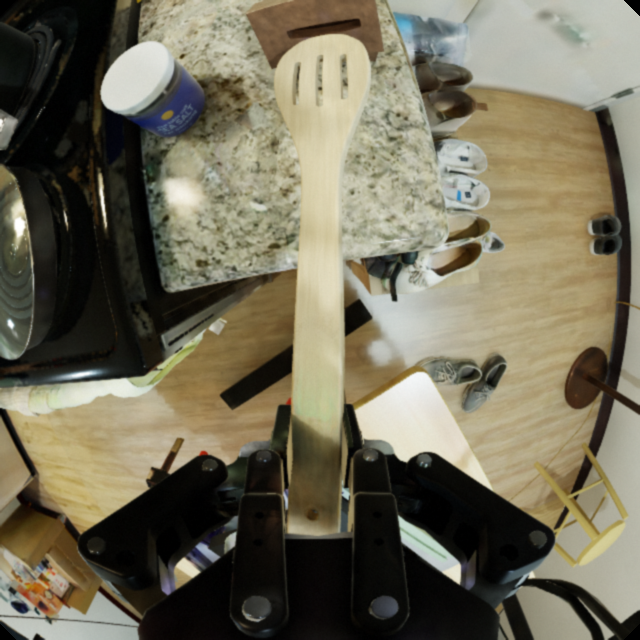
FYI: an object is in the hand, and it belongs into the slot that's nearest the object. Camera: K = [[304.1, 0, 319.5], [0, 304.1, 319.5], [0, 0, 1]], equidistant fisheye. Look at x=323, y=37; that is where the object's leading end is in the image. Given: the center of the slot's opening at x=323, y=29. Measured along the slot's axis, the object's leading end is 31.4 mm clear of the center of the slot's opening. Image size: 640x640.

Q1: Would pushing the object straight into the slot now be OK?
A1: No. Tilt the object's back end 7° left and 11° towards the camera, pivoting on its leading end. Move the object 1.2 mm left and 5.2 mm away from the camera. Then guide it straight in.
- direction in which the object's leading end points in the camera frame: [0.02, -1.00, 0.04]
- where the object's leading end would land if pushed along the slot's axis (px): x=326, y=24
